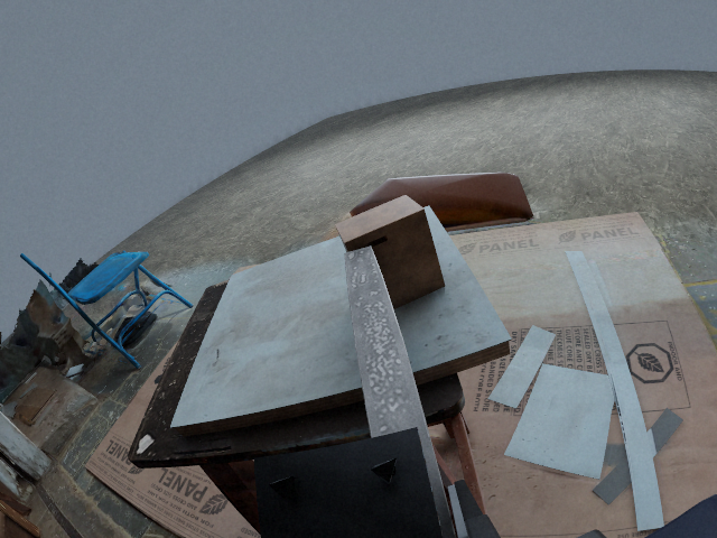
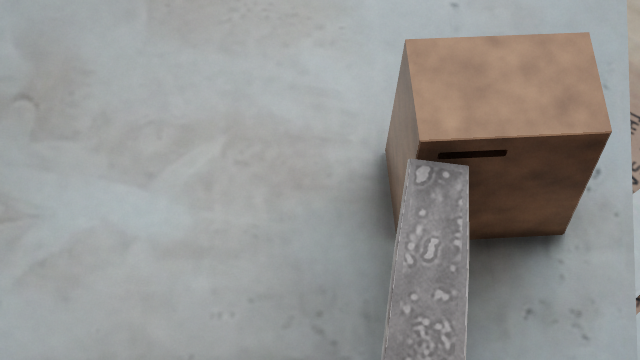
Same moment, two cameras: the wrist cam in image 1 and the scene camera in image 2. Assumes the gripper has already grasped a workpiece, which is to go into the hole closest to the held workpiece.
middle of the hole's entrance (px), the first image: (372, 244)
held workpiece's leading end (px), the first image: (358, 250)
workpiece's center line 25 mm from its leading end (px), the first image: (364, 276)
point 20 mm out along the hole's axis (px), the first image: (380, 255)
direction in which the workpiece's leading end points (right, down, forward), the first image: [-0.16, -0.69, 0.70]
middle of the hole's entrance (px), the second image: (472, 154)
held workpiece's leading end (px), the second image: (438, 163)
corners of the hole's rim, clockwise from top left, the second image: (438, 152), (508, 149), (505, 156), (436, 159)
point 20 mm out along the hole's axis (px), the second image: (481, 208)
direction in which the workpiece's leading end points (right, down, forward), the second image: [0.09, -0.96, 0.25]
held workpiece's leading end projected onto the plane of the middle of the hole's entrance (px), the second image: (437, 154)
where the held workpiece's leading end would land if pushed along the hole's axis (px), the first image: (356, 249)
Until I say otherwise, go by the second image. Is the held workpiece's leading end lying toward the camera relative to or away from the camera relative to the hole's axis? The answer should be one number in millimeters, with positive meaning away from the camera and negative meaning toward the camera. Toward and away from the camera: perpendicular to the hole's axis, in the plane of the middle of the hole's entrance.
-4
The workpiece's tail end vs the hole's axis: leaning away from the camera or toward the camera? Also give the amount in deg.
away, 13°
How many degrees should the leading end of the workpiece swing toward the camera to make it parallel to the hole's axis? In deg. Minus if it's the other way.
-13
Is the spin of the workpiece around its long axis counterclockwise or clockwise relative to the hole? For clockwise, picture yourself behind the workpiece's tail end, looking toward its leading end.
clockwise
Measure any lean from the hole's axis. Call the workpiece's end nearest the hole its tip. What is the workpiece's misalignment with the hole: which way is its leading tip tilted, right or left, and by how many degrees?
Right, 12 degrees
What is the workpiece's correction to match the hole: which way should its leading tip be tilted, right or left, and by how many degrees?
Left, 12 degrees
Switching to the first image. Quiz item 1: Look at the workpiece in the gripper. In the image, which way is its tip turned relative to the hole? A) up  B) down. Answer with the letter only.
A
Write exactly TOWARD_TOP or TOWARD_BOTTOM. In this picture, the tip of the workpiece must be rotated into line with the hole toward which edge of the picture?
TOWARD_BOTTOM
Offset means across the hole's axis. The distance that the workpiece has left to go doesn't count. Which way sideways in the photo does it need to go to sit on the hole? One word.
right
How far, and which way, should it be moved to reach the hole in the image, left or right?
11 mm right
